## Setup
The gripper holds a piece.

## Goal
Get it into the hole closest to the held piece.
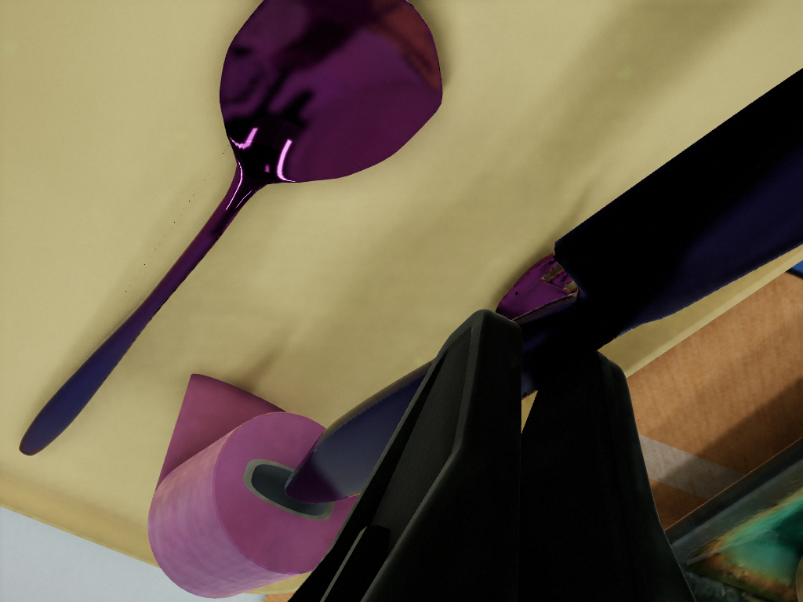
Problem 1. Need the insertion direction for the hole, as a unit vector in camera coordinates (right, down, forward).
[-0.53, 0.36, 0.77]
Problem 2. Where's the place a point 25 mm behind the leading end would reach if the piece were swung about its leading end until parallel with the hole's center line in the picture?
(353, 468)
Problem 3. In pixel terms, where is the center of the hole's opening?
(290, 490)
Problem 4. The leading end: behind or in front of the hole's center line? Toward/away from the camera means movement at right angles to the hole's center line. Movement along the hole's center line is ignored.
In front
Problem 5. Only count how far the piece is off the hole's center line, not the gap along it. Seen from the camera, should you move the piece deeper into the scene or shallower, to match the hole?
Deeper
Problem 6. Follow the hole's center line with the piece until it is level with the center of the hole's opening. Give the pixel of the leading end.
(283, 500)
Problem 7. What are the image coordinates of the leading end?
(297, 494)
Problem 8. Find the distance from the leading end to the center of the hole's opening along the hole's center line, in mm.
6.8
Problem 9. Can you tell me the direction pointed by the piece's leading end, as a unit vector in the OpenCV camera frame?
[-0.46, 0.39, 0.80]
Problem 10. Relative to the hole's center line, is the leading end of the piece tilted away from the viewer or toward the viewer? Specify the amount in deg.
4° away
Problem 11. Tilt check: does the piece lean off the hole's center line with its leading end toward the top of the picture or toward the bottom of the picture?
Down
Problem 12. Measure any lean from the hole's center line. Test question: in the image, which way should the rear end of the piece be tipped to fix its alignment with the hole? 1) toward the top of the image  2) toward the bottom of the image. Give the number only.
2
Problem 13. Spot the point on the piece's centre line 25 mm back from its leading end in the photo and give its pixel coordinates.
(344, 465)
